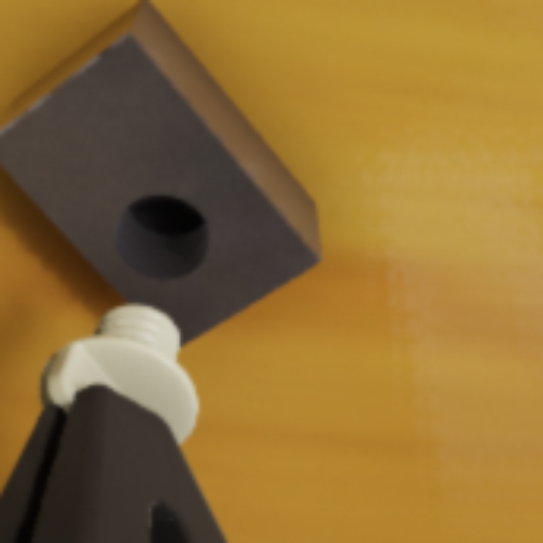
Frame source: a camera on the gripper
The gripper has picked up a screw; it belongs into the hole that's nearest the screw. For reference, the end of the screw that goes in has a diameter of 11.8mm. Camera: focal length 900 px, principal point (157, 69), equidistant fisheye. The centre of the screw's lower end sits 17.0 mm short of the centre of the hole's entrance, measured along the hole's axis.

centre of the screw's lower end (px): (140, 333)
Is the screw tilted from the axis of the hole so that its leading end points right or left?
right
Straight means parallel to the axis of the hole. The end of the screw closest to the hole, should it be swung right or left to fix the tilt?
It should be swung left.
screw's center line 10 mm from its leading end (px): (126, 376)
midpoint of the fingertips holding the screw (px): (105, 407)
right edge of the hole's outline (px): (209, 248)
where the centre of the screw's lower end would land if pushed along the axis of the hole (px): (153, 270)
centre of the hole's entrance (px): (161, 238)
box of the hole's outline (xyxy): [113, 195, 209, 279]
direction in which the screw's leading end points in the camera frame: [0.16, -0.32, 0.93]
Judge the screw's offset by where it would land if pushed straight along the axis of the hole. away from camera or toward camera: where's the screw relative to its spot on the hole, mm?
away from camera, 5.9 mm
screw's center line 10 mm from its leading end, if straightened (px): (131, 377)
